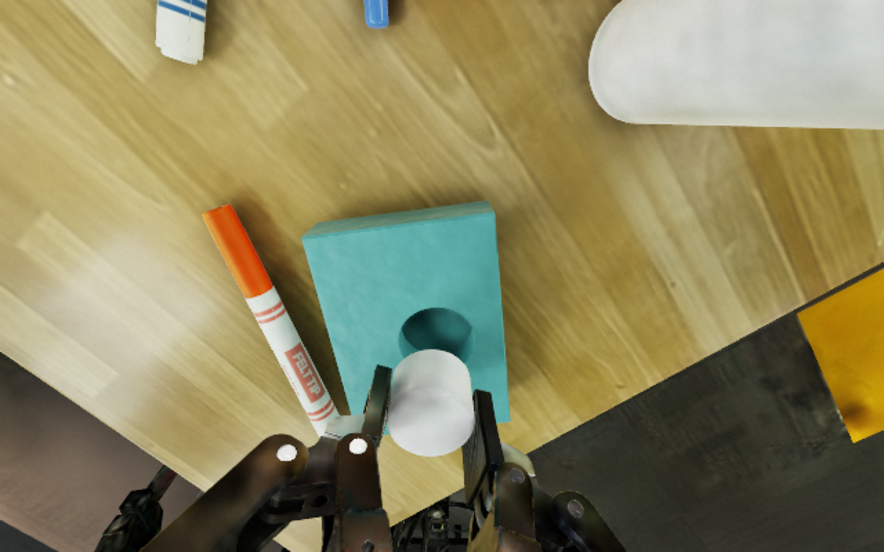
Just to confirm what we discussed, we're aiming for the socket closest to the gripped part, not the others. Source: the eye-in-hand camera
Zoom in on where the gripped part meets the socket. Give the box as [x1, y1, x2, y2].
[340, 280, 530, 470]
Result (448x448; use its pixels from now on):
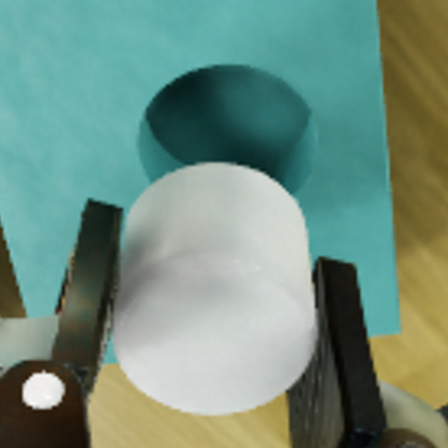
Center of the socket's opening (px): (227, 144)
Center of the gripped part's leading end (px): (215, 239)
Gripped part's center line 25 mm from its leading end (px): (214, 339)
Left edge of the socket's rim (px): (137, 143)
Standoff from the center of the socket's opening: 17 mm
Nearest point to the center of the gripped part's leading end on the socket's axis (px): (227, 196)
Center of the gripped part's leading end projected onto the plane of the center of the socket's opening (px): (216, 185)

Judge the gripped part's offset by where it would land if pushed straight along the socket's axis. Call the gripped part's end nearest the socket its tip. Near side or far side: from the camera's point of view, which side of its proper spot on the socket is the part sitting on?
Far side

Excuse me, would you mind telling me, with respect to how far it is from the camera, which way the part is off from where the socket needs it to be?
Too far from the camera
